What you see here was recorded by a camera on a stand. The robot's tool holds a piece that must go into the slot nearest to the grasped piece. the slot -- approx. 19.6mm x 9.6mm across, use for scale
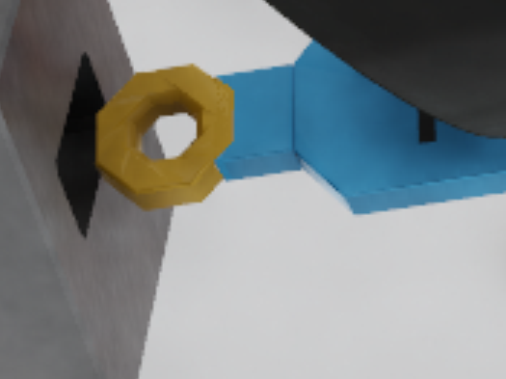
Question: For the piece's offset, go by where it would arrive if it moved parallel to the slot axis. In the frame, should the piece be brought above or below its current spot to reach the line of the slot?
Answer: Above
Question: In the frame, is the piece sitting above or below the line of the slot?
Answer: Below
